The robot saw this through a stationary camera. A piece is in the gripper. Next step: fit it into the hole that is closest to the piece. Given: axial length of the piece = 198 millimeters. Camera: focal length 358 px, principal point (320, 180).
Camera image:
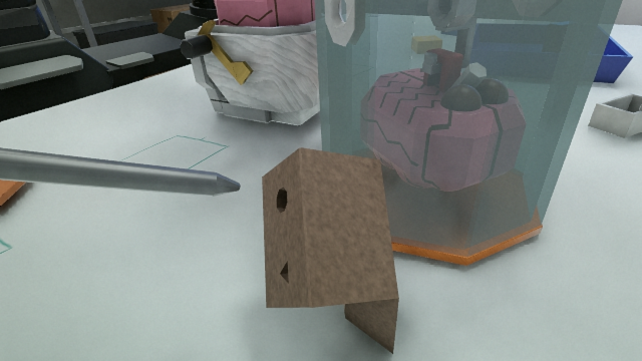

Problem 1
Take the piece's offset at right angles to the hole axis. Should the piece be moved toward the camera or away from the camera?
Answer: toward the camera
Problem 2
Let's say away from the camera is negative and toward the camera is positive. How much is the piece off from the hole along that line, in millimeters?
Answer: -2 mm
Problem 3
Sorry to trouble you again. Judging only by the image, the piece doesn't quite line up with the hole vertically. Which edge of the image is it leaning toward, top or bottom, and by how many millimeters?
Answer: Top, 3 mm
